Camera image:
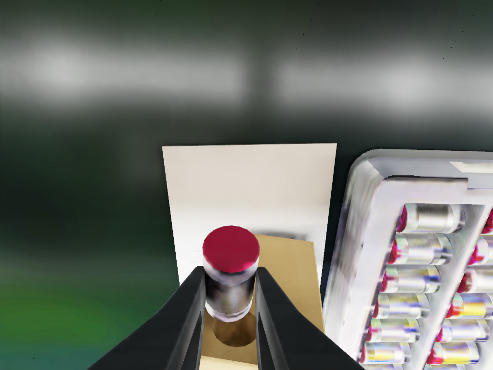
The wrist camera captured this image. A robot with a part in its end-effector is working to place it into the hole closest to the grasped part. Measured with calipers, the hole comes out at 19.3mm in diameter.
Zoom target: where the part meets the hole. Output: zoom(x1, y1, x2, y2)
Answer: zoom(100, 130, 340, 370)
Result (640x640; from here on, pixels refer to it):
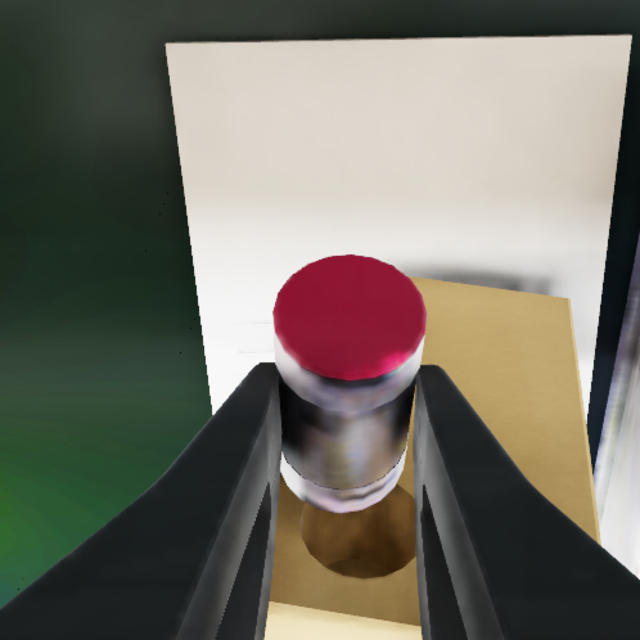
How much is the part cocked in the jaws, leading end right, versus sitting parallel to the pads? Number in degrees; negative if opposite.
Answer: -2
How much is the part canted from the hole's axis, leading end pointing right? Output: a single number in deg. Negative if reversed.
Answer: 0
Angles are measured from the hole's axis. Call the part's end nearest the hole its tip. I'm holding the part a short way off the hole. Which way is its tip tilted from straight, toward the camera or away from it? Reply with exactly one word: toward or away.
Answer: away
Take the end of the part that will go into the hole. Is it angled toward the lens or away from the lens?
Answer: Away from the lens
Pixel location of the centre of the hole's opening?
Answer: (362, 523)
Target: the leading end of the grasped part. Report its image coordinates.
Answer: (341, 451)
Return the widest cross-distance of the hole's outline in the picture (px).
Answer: 125 px
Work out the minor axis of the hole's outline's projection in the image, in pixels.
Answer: 104 px
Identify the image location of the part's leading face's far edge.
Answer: (347, 395)
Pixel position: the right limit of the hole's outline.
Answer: (425, 528)
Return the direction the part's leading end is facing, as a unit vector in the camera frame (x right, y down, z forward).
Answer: [-0.07, 0.75, 0.66]
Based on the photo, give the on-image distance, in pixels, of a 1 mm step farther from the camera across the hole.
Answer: 5.3
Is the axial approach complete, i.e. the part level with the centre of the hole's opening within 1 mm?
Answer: No
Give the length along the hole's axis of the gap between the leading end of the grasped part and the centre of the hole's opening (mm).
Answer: 14.3 mm
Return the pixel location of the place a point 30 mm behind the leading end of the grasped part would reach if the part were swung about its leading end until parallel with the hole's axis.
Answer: (355, 282)
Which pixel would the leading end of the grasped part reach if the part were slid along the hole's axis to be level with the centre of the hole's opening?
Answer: (336, 520)
